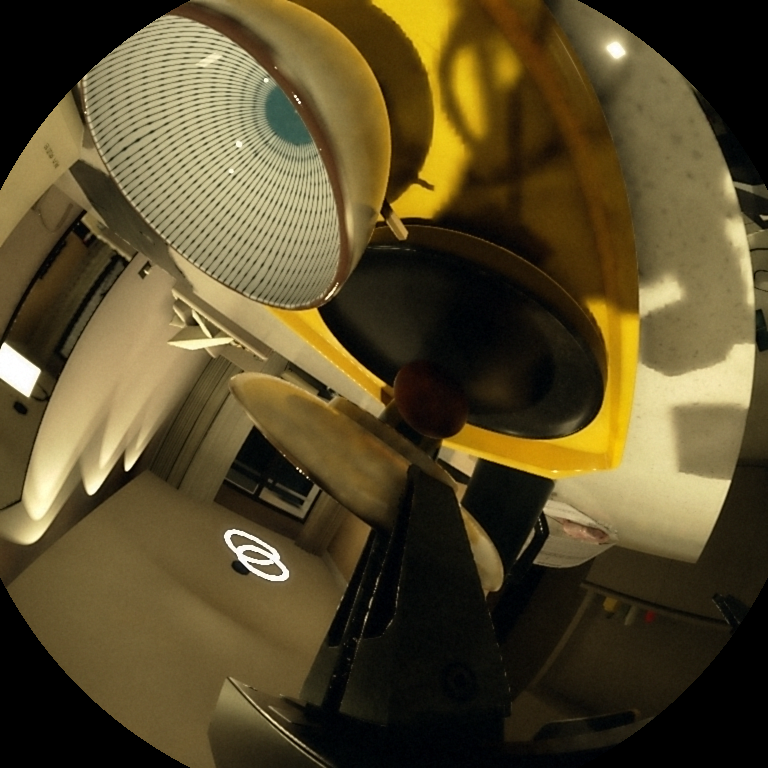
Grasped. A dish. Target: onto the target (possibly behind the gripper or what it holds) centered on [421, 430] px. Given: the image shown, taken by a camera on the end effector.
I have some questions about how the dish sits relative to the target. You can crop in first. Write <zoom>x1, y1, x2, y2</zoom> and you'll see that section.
<zoom>300, 330, 540, 570</zoom>
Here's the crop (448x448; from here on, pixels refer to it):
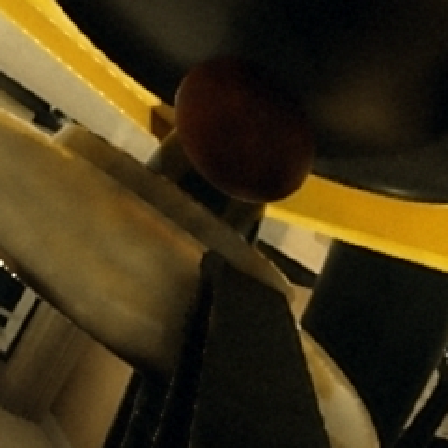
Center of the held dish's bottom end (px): (180, 214)
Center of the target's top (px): (226, 187)
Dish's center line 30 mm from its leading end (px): (119, 292)
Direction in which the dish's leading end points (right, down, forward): [0.61, -0.75, 0.25]
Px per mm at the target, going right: 2.9
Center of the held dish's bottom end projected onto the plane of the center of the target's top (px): (205, 166)
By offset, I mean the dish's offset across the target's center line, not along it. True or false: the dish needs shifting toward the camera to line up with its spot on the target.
False
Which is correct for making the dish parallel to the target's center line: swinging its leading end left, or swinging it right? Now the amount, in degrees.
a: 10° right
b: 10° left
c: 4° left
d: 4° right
b
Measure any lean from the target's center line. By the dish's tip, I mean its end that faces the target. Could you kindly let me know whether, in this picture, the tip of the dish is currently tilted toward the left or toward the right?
The tip is tilted toward the right.
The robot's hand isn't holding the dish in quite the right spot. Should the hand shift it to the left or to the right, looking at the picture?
It should shift it to the right.
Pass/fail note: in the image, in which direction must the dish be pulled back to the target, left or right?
Right
